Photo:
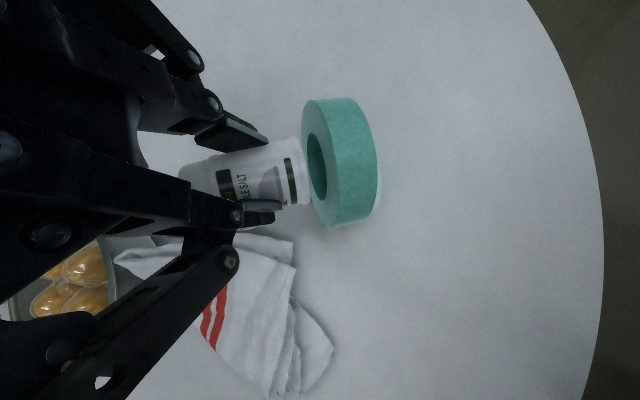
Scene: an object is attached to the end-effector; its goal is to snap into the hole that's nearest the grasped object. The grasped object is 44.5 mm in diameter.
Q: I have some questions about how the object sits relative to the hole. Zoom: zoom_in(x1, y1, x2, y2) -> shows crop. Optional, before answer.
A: zoom_in(170, 40, 390, 260)
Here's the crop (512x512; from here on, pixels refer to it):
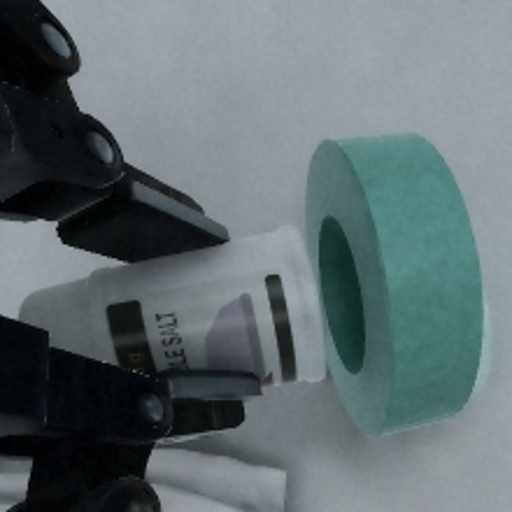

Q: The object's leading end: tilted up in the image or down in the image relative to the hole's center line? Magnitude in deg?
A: 0 degrees

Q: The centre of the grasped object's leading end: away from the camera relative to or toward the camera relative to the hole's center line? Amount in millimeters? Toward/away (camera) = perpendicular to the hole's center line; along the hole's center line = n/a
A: Can't tell exactly from this view: somewhere between 5.0 mm toward and 7.0 mm away. A closer look or another angle would help.

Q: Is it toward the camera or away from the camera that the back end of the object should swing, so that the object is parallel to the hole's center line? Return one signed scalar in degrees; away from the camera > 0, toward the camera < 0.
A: -2

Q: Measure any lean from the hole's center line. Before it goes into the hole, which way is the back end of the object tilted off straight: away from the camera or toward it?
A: The back end is tilted 2° away from the camera.

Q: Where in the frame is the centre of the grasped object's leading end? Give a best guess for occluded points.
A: (309, 304)

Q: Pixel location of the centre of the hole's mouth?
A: (339, 297)

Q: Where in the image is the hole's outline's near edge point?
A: (361, 293)

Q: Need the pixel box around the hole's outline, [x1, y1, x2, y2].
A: [318, 215, 365, 374]

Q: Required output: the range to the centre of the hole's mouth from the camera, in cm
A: 13.9 cm

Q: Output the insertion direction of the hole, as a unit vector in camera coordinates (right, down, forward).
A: [0.95, -0.20, 0.23]

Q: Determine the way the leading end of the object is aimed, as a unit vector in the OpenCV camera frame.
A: [0.96, -0.20, 0.18]

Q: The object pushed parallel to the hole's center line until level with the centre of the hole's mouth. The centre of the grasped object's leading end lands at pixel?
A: (337, 299)

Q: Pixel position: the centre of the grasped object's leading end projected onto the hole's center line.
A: (310, 302)
